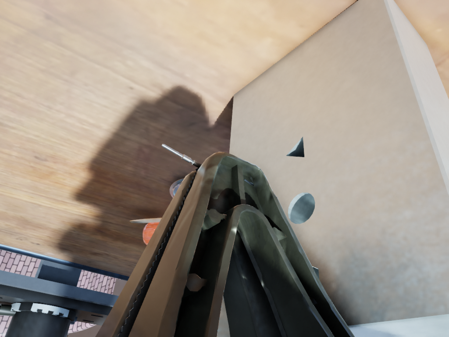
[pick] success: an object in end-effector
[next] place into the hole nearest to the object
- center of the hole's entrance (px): (301, 207)
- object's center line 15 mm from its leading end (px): (194, 163)
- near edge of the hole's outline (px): (312, 214)
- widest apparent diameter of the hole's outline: 34 px
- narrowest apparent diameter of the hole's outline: 24 px
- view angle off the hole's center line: 45 degrees
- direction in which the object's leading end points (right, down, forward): [0.78, 0.46, 0.42]
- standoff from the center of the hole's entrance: 21.8 mm
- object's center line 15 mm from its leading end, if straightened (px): (197, 165)
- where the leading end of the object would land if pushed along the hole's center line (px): (305, 224)
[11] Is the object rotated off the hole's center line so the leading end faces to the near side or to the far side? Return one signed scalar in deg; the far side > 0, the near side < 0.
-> -7
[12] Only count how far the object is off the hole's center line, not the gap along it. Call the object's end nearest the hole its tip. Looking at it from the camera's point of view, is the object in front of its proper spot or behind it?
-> front
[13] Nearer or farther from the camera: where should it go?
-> farther
